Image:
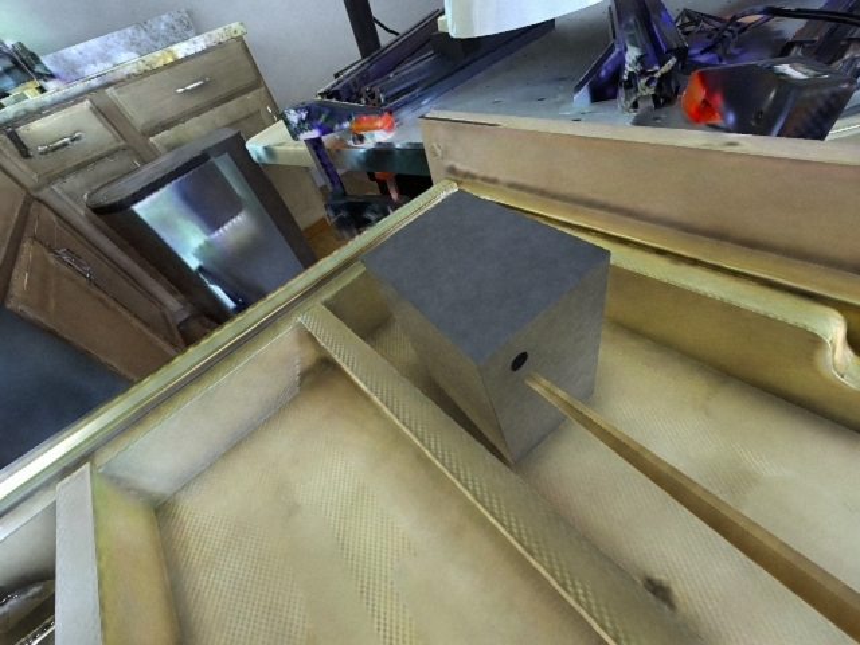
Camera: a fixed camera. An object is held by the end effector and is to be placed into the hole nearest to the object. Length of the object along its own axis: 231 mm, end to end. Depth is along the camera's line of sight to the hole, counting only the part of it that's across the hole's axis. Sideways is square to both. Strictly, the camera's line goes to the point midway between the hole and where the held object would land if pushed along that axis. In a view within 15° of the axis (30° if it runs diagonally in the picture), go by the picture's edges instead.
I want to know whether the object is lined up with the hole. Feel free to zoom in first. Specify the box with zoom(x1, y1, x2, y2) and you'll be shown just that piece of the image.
zoom(470, 310, 650, 490)
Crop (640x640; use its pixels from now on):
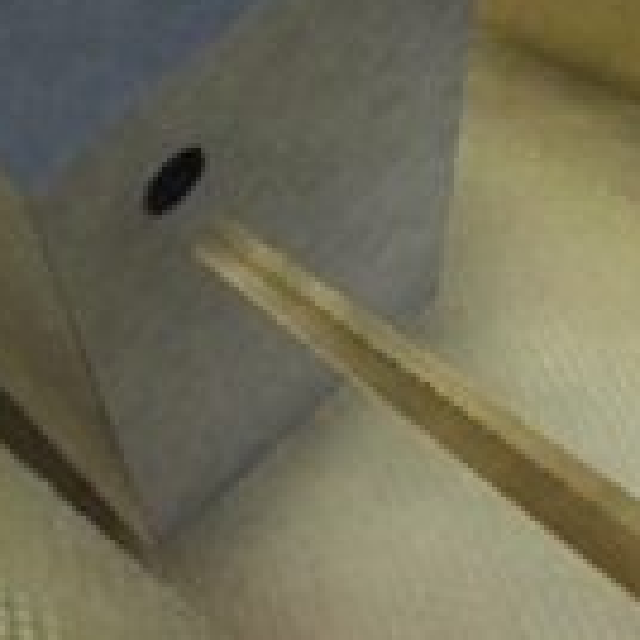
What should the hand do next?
Tilt the object's tail end 3° toward the bottom of the picture and 2° nearer to the camera, pivoting on its leading end. Move the object 1 mm toward the top of the picture and 1 mm further from the camera. Then push it straight in.
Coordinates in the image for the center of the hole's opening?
[174, 181]
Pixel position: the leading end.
[207, 234]
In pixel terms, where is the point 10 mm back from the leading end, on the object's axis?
[346, 336]
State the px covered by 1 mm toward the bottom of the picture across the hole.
15.5
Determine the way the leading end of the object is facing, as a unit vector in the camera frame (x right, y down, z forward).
[-0.61, -0.48, 0.62]
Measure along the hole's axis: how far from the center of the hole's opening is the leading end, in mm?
4 mm
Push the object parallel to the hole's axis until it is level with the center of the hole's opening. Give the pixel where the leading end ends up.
[157, 192]
